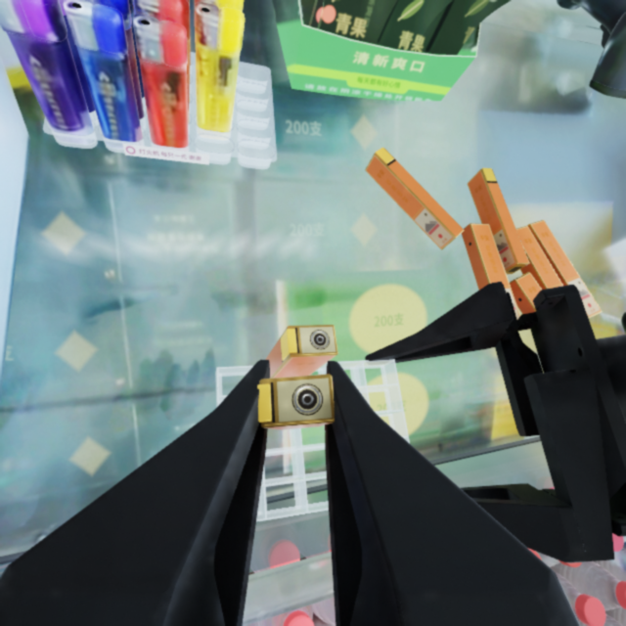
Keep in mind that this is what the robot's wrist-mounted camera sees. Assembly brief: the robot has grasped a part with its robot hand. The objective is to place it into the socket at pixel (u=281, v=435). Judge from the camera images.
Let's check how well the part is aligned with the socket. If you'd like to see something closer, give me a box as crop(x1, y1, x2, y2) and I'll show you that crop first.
crop(240, 340, 410, 510)
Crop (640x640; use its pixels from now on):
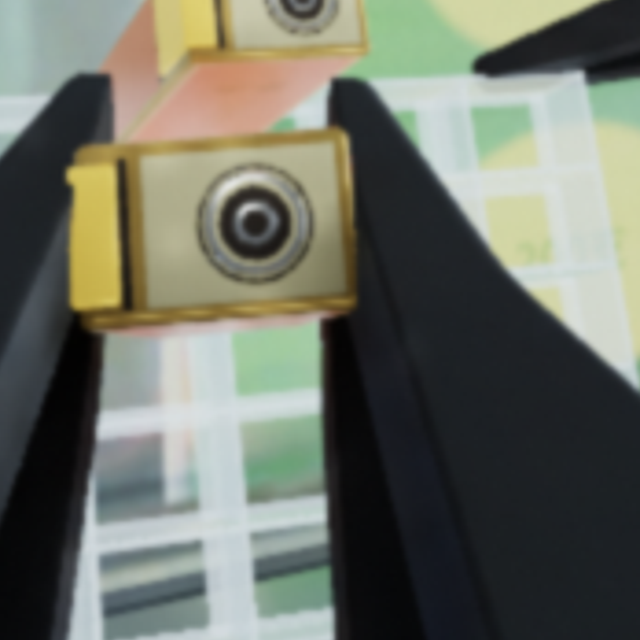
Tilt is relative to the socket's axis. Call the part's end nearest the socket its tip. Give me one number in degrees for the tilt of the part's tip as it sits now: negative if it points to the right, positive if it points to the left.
-14°
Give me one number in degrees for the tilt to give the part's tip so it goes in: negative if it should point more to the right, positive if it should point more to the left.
+14°
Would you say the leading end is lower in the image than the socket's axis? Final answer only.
no
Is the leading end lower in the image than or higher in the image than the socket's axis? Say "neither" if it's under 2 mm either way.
higher
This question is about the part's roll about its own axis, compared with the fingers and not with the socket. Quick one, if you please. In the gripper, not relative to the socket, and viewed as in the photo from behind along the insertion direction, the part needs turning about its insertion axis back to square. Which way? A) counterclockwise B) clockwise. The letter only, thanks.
B
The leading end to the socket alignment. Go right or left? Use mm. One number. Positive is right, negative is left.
-2.6
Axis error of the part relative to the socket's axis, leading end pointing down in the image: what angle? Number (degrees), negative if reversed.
-4
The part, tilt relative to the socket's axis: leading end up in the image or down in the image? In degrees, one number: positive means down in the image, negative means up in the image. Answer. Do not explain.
-4
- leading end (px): (222, 282)
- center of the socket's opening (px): (157, 361)
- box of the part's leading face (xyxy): [144, 226, 302, 339]
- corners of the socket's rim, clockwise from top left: (82, 315), (221, 302), (231, 407), (88, 423)
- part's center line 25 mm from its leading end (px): (221, 271)
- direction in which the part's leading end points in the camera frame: [-0.03, 0.30, 0.95]
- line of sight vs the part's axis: 2°
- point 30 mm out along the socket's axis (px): (210, 344)
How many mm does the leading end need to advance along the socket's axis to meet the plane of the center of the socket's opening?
Can't tell exactly when looking along the axis: about 20 to 41 mm. A side view would settle it.
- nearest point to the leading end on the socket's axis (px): (200, 347)
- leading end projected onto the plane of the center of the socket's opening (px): (178, 303)
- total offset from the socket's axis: 7.7 mm
